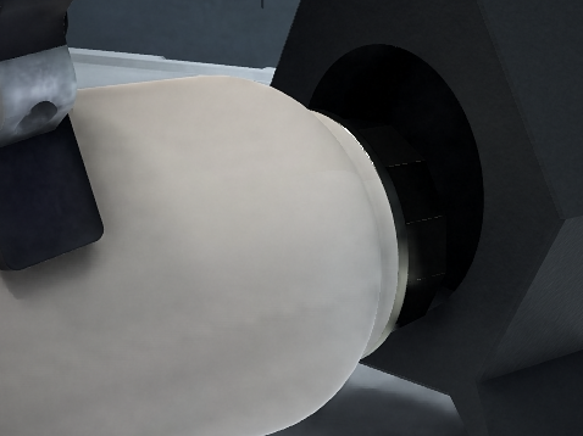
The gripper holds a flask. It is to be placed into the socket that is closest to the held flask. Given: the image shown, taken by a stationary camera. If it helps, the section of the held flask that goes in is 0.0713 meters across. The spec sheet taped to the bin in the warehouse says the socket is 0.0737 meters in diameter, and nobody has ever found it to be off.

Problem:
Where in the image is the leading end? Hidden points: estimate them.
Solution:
[372, 225]

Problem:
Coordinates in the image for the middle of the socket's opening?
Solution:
[385, 181]

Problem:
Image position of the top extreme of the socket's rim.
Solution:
[360, 46]

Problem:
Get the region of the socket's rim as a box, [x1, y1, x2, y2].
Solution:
[300, 44, 483, 314]

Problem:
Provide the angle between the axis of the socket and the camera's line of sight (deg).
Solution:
49 degrees

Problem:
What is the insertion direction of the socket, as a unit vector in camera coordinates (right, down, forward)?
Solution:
[0.74, -0.16, 0.65]

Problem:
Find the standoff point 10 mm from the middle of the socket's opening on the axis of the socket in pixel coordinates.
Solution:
[357, 186]

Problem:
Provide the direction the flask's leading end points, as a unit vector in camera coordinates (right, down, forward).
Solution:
[0.74, -0.17, 0.65]

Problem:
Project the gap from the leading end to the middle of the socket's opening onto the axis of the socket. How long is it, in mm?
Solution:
4 mm

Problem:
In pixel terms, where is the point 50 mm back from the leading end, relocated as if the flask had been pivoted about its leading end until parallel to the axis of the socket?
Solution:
[220, 256]

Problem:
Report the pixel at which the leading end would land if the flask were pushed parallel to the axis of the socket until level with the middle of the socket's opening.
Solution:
[383, 223]

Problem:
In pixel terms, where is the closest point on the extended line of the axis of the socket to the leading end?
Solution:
[374, 183]

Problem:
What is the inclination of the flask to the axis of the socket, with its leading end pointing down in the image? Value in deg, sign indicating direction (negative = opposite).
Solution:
0

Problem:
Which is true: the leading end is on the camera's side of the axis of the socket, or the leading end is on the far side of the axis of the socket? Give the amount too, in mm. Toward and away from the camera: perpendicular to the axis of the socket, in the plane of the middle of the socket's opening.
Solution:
far side, 4 mm
